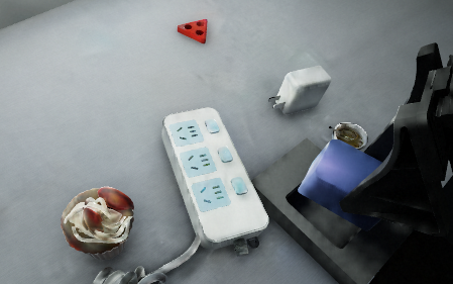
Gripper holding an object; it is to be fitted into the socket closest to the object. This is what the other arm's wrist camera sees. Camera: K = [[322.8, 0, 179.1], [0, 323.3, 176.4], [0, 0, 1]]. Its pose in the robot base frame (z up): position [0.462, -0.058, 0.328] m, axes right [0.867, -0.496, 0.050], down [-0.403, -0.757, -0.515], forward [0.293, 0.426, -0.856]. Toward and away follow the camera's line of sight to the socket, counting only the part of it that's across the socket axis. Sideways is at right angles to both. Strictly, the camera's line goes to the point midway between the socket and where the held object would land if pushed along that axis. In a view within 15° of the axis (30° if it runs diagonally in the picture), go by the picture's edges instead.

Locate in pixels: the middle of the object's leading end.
(339, 192)
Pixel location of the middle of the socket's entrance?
(327, 207)
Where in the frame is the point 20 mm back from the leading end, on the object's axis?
(350, 181)
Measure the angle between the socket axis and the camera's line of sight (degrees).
37
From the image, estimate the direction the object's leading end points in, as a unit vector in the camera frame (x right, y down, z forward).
[-0.11, 0.57, 0.81]
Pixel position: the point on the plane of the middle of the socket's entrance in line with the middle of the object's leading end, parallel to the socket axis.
(329, 202)
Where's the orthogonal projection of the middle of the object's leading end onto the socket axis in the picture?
(338, 197)
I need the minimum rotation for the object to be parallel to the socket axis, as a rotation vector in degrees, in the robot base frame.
[2, -5, 0]
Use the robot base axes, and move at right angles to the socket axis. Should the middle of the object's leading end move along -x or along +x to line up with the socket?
-x
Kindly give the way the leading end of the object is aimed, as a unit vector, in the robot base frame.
[-0.09, -0.03, -1.00]
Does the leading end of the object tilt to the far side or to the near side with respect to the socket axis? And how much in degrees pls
5° to the near side
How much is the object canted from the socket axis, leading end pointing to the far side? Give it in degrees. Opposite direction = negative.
-5
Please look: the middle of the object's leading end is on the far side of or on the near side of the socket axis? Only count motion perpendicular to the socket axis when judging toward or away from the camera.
far side
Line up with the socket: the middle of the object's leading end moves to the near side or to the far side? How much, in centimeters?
0.52 cm to the near side
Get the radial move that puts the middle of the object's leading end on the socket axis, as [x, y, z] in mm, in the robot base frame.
[-4.7, -3.0, 0.0]
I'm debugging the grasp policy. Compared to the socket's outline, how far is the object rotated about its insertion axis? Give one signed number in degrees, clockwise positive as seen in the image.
-16°
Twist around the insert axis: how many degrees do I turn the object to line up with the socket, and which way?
16°, clockwise
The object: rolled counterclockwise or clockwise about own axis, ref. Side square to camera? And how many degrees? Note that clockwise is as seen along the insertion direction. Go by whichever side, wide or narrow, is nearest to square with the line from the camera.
14° counterclockwise
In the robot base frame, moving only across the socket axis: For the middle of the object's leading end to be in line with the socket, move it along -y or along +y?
-y
